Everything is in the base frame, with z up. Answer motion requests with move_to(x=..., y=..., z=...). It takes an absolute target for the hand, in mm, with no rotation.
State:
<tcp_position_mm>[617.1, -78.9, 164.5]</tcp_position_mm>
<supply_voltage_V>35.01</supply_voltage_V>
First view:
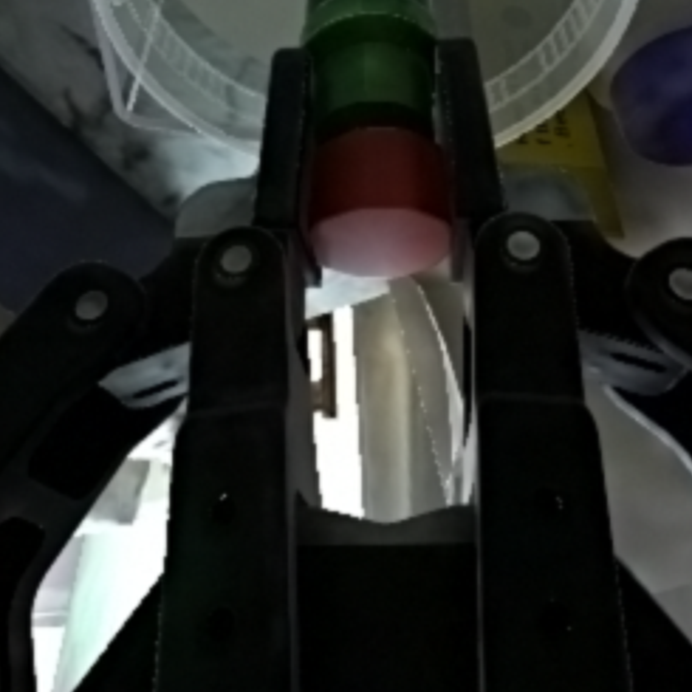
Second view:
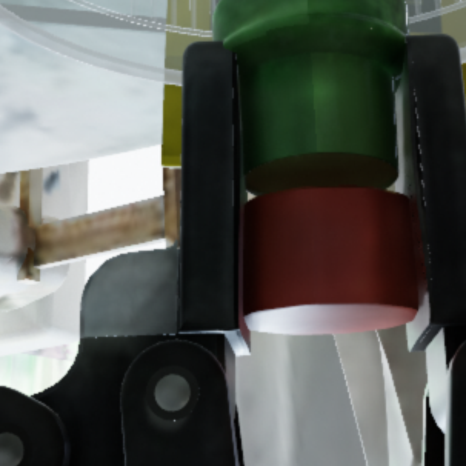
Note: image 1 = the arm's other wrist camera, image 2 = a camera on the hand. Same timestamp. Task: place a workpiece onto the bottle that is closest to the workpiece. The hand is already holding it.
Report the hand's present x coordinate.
617.1
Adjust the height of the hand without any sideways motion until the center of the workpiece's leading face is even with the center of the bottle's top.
move_to(x=617.1, y=-78.9, z=161.7)
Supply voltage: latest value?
35.01 V
